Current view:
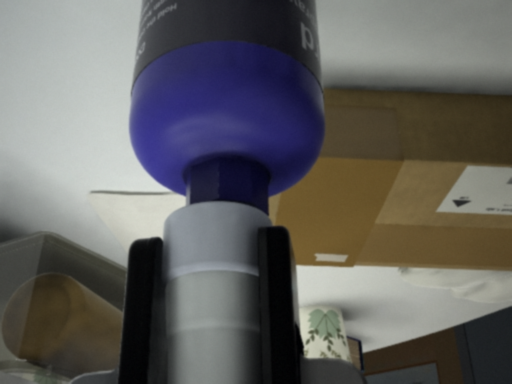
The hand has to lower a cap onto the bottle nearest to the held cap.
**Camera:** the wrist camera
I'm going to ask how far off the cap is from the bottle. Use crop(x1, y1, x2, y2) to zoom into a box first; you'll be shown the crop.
crop(20, 114, 290, 384)
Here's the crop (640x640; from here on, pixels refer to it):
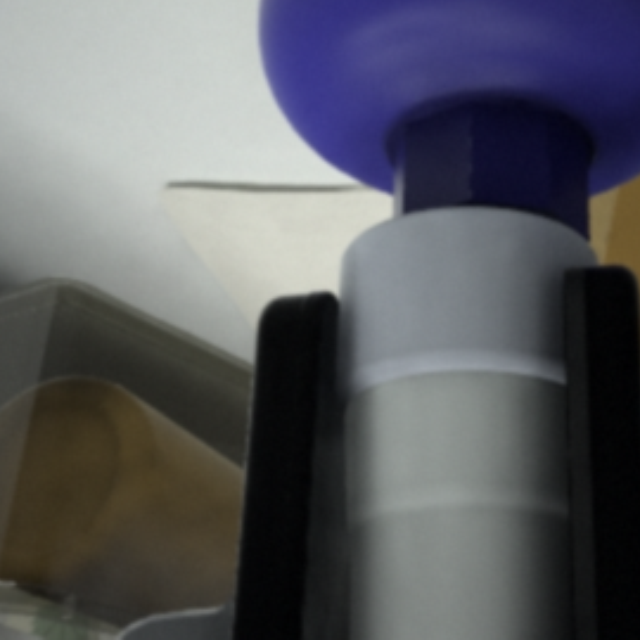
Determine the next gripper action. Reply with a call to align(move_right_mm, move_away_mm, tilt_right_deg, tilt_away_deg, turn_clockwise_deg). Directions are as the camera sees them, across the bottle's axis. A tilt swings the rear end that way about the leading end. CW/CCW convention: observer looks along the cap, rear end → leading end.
align(1.9, 0.4, -1, -1, 0)
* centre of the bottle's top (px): [489, 248]
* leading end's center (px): [470, 264]
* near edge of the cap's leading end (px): [470, 204]
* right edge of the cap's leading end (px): [598, 264]
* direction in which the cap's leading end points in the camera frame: [-0.02, -0.88, 0.47]
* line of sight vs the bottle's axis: 63°
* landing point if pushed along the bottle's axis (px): [470, 246]
